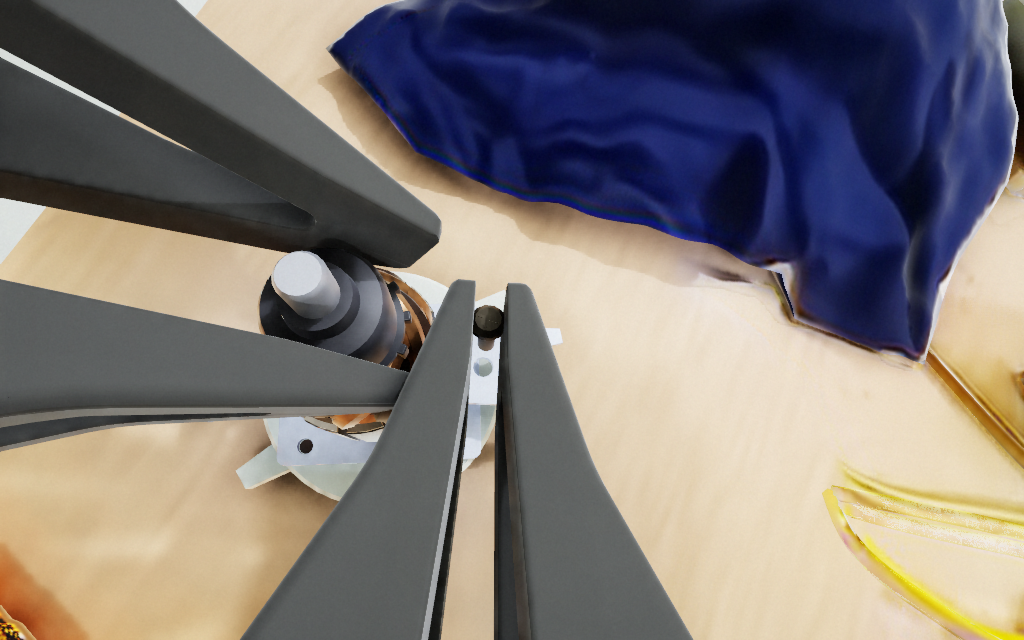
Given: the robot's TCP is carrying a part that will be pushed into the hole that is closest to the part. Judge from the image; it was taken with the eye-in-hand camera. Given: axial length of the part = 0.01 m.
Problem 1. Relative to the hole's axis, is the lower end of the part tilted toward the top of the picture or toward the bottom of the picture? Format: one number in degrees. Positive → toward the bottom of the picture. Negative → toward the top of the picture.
9
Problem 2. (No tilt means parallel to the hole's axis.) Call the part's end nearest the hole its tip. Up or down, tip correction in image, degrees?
Up 9°
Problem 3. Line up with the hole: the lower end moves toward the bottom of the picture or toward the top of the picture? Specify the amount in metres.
Up, 0.0016 m
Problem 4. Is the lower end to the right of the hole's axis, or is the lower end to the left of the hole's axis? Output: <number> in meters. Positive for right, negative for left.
-0.0006
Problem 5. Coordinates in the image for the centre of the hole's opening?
(482,367)
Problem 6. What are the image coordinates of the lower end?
(485,344)
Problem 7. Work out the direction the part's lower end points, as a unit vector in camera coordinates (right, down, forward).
[-0.08, 0.43, 0.90]
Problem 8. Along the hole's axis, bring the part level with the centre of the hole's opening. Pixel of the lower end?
(480,374)
